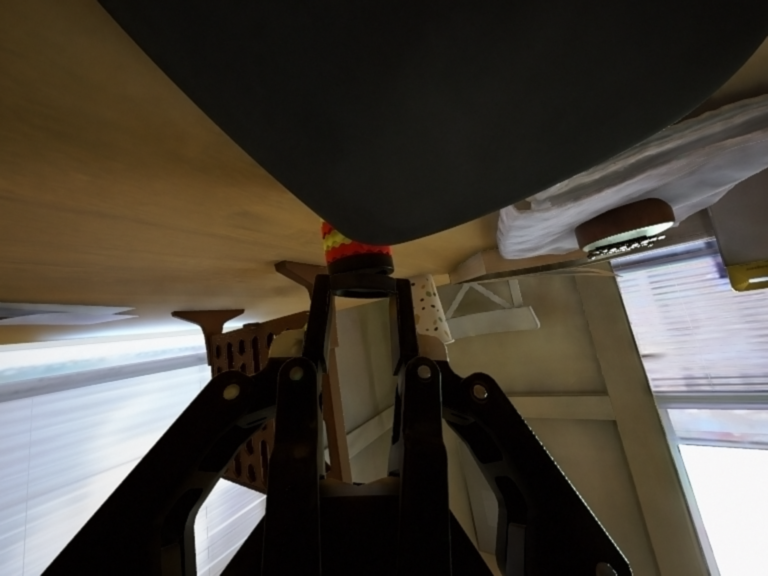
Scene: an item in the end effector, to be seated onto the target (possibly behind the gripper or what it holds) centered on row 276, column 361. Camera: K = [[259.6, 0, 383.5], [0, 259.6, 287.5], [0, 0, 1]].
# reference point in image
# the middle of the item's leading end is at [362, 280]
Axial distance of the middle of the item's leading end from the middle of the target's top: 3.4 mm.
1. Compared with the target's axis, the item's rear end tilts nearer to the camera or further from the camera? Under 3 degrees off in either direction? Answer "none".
none
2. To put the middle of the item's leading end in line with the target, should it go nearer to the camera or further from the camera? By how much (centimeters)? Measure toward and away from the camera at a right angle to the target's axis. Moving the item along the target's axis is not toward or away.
Can't tell exactly from this view: probably between 0.00 cm and 1.00 cm further. A closer look or another angle would help.
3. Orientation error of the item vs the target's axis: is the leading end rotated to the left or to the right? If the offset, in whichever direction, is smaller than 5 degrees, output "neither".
Right
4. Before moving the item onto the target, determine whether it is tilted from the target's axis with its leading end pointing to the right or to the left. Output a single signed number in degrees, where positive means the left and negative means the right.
-11
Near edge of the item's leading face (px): [361, 272]
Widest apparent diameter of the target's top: 67 px
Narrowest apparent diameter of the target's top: 14 px
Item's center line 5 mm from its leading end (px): [362, 291]
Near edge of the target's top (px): [360, 268]
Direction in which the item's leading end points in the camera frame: [0.02, -0.98, 0.17]
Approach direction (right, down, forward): [-0.16, -0.97, 0.16]
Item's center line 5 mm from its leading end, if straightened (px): [364, 291]
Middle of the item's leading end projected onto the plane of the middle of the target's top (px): [361, 273]
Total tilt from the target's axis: 11 degrees
